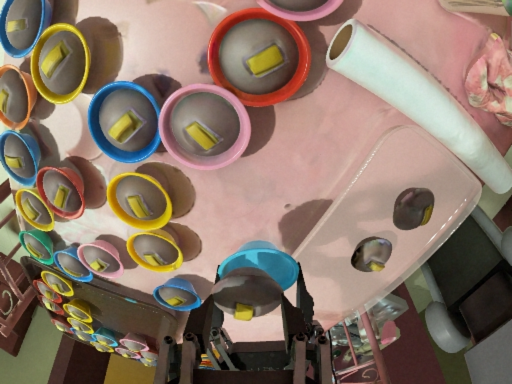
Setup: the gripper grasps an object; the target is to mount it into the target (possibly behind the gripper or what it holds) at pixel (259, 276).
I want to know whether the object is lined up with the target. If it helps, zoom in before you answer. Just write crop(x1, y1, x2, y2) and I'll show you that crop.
crop(170, 210, 320, 360)
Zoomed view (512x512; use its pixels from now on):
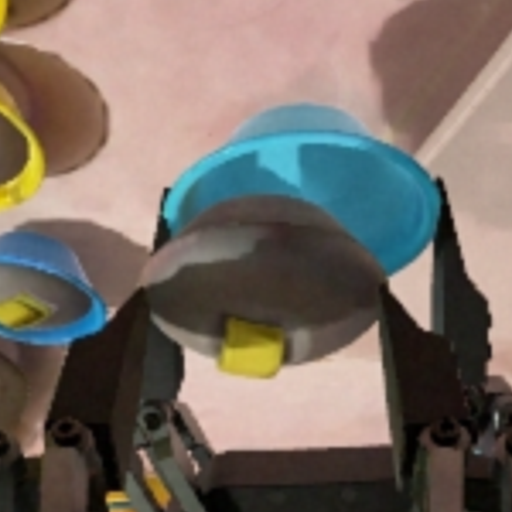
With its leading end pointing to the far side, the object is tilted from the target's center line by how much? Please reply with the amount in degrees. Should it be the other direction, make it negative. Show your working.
If it were straight, the object would be seen about 55° from end-on
It's seen about 54° from end-on
Its back end leans 55 - 54 = 1° to the near side, so its leading end points to the far side
=> +1
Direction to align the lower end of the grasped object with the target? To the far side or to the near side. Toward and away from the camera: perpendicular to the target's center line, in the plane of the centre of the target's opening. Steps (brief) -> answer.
Leading end at (266, 239), target at (304, 226)
Gap along the axis ≈ 7.3 mm
Pushed straight in, it lands at (266, 217)
Its miss has a component of 10.3 px to the near side
Scale that way ≈ 2.13 px/mm
Offset = 10.3 / 2.13 = 4.8 mm
=> far side
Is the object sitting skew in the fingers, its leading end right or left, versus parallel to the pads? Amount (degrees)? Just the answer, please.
0 degrees
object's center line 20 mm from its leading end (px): (265, 302)
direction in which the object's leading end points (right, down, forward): [-0.01, -0.55, 0.83]
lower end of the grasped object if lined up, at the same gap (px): (305, 248)
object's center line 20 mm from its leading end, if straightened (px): (266, 303)
